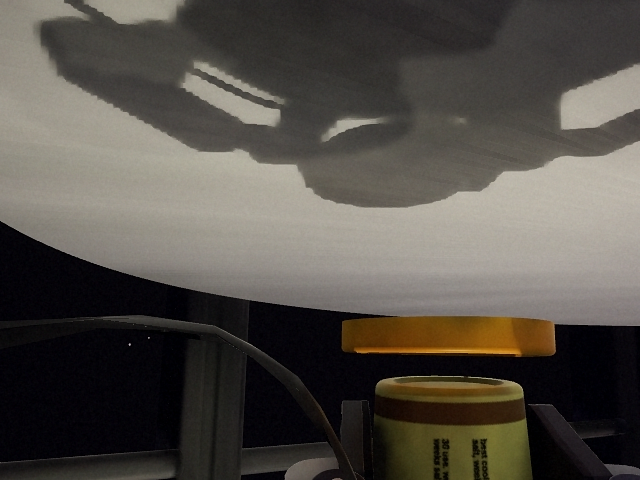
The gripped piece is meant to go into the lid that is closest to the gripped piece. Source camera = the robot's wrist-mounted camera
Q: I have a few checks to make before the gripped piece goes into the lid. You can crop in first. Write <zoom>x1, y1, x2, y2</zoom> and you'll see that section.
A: <zoom>230, 110, 600, 480</zoom>
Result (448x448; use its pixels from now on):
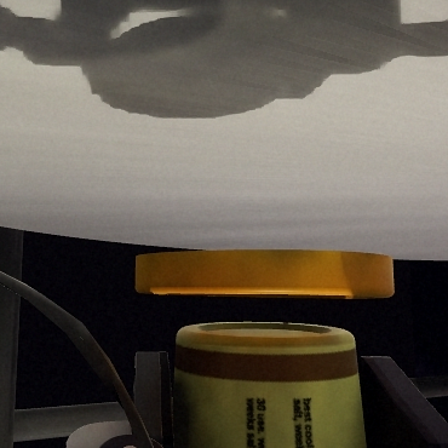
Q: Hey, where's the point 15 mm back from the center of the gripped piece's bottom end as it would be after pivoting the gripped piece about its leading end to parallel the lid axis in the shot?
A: (264, 400)
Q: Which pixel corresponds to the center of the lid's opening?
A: (260, 294)
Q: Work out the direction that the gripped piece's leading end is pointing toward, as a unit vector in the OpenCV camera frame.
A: [0.00, -0.99, 0.14]
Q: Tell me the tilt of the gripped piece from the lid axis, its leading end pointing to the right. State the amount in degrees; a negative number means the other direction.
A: -1
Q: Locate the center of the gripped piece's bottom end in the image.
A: (263, 328)
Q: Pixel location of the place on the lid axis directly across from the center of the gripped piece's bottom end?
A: (260, 329)
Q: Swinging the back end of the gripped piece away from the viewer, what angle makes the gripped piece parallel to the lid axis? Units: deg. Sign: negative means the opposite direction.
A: -4
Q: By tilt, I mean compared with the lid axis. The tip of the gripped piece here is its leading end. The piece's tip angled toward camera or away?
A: toward
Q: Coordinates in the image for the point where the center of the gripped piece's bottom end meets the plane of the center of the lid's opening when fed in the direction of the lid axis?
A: (262, 296)
